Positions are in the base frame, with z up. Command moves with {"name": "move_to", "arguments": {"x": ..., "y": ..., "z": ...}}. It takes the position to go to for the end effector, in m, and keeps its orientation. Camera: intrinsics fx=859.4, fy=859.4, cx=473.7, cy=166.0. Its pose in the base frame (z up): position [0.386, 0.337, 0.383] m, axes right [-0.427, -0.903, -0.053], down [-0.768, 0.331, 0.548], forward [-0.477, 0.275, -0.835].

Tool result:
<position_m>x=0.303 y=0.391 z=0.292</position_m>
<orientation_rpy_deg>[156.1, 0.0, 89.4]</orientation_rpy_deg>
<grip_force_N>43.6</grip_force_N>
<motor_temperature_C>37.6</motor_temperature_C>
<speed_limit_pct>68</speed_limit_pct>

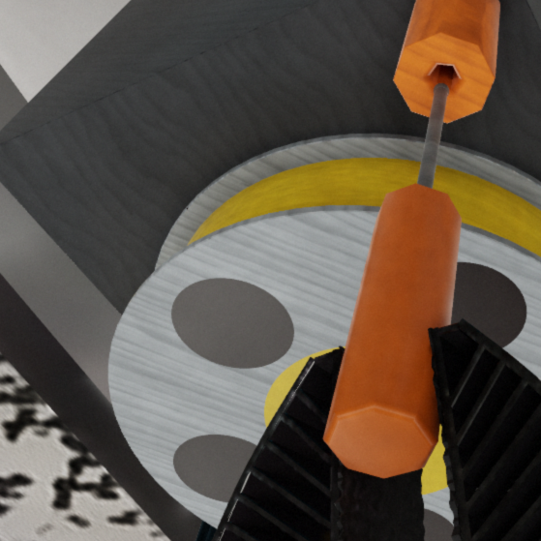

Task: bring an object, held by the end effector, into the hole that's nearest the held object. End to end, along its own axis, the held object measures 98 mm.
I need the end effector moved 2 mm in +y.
{"name": "move_to", "arguments": {"x": 0.303, "y": 0.393, "z": 0.292}}
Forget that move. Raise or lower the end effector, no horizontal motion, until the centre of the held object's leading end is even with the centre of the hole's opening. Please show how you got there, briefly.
Now at x=0.303 y=0.391 z=0.292
Move by x=0.000 y=0.000 z=-0.007
x: 0.303 + 0.000 = 0.303
y: 0.391 + 0.000 = 0.391
z: 0.292 - 0.007 = 0.285
Final answer: {"name": "move_to", "arguments": {"x": 0.303, "y": 0.391, "z": 0.285}}
